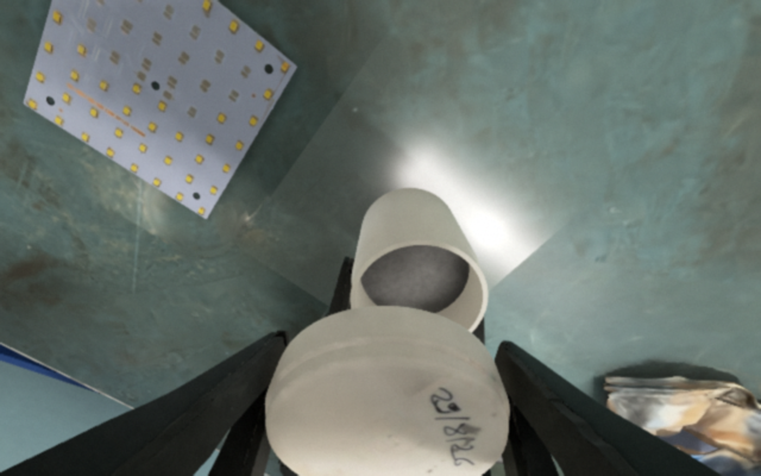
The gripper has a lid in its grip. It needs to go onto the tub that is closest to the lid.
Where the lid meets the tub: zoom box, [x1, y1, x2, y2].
[250, 136, 590, 476]
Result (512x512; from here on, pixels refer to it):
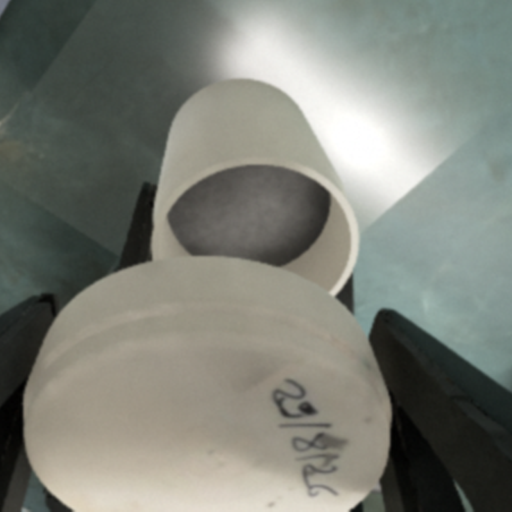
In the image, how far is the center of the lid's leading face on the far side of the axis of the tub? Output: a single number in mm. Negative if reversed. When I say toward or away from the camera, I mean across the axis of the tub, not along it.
2
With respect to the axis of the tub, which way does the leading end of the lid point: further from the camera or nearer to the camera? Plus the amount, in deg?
5° nearer
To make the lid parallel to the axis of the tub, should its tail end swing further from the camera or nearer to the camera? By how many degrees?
5° nearer
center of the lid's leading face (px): (205, 378)
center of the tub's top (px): (254, 250)
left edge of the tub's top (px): (151, 257)
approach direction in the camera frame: [0.02, -0.41, 0.91]
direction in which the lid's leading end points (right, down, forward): [0.03, -0.49, 0.87]
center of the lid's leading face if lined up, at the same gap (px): (272, 365)
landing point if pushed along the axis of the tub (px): (205, 261)
